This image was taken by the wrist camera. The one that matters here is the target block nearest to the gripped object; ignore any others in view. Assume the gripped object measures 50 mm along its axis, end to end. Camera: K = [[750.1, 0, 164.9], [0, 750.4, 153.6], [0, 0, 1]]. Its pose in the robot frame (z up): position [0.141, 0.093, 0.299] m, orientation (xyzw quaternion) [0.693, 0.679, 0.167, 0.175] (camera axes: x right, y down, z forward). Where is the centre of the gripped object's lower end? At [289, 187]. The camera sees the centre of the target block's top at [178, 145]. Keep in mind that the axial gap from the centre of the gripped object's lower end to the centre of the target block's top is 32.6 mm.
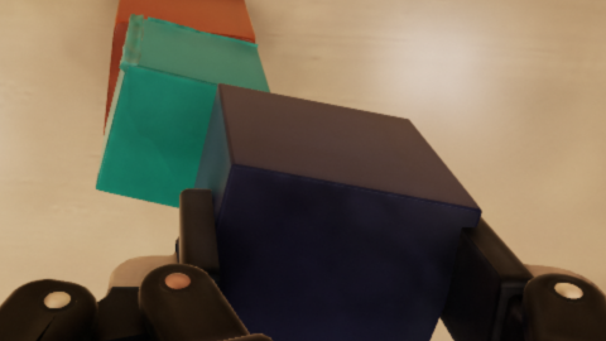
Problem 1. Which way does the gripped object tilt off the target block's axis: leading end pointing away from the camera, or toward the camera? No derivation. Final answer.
Away
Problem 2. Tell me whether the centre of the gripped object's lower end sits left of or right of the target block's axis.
Right
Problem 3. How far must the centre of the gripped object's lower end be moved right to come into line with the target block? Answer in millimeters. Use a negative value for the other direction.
-29
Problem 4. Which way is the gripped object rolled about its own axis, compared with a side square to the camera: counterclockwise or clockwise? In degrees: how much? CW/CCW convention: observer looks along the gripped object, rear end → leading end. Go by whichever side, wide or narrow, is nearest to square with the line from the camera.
30 degrees clockwise
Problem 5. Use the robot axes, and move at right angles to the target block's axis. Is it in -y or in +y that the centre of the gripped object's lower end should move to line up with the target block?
-y
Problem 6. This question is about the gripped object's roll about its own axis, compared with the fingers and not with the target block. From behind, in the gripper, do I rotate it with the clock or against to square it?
against
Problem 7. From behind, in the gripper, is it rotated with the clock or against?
with
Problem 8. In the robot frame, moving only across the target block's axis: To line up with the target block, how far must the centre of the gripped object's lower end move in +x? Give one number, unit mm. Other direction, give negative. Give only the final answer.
4
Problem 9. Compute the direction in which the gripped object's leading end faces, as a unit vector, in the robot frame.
[0.08, 0.01, -1.00]
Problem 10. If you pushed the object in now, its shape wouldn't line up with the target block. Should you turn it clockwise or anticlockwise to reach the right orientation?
Turn it clockwise.
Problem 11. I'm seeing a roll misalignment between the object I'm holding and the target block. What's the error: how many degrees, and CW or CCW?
3° CCW
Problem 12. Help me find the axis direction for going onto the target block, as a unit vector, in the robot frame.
[0.00, 0.00, -1.00]
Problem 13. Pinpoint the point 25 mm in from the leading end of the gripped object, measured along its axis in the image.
[304, 234]
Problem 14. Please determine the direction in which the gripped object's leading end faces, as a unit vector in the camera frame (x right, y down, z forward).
[0.02, -0.40, 0.92]
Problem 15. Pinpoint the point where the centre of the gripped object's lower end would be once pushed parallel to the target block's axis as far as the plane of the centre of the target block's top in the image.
[274, 132]
